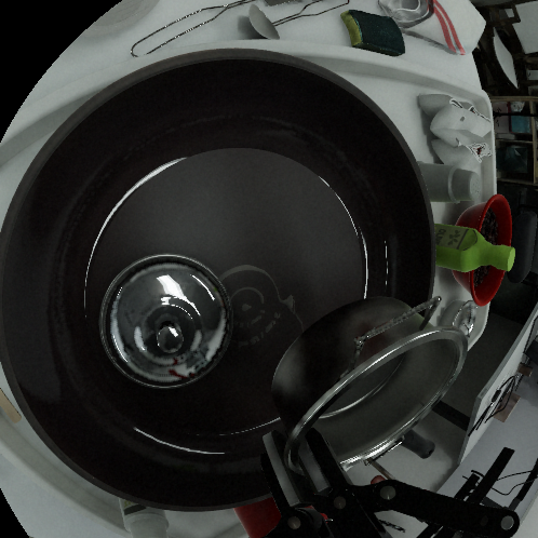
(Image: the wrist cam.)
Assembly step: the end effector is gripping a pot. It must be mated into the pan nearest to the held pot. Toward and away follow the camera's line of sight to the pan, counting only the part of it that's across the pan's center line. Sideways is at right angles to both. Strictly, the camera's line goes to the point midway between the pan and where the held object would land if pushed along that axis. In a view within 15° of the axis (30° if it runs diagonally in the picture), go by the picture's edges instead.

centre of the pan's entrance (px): x=280, y=340
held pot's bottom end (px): x=348, y=364
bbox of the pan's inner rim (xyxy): [4, 60, 432, 506]
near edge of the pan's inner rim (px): x=61, y=140
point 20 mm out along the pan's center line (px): x=298, y=356
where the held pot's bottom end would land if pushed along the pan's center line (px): x=312, y=339
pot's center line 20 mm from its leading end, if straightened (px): x=375, y=383

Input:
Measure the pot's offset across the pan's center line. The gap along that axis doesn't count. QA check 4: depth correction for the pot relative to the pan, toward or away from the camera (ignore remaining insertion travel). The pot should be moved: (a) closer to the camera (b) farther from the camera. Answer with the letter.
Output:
a

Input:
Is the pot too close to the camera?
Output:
No.

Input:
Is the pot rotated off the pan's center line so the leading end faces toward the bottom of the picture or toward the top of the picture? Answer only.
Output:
up

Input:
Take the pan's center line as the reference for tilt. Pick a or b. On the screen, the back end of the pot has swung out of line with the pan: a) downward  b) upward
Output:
a

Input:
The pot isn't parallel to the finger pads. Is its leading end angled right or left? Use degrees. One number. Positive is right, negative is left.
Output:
-3
